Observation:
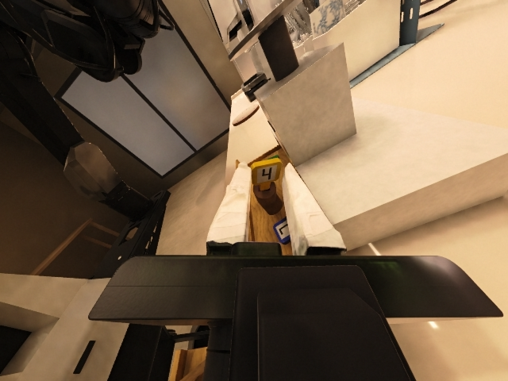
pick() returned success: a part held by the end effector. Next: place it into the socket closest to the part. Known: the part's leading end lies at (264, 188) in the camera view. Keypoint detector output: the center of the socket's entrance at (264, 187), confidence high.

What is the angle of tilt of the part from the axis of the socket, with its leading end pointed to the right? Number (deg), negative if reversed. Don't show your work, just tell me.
-10
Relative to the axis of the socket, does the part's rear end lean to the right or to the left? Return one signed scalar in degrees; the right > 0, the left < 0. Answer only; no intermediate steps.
+10
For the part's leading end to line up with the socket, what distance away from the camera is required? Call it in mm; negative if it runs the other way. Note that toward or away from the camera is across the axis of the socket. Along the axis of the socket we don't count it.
+2.2
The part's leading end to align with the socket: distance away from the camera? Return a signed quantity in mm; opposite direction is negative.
+2.2
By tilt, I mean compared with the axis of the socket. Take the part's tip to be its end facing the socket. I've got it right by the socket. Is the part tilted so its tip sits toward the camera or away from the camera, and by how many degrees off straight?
Tip toward the camera, 9°
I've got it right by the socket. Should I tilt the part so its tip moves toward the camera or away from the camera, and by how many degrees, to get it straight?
Tip away from the camera, 9°
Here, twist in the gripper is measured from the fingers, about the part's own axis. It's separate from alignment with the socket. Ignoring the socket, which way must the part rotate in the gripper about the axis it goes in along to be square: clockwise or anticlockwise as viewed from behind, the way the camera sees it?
clockwise
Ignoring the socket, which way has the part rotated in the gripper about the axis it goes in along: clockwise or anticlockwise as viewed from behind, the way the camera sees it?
anticlockwise
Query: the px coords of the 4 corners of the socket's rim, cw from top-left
(258, 185), (269, 184), (269, 190), (259, 191)
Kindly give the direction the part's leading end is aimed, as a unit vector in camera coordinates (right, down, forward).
[0.00, 0.55, 0.84]
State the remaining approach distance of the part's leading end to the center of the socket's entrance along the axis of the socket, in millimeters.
Hard to tell from this far: about 0 to 15 mm. A closer look would settle it.
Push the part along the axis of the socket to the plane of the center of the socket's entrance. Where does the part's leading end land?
(264, 189)
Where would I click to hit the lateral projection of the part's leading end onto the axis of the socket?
(264, 186)
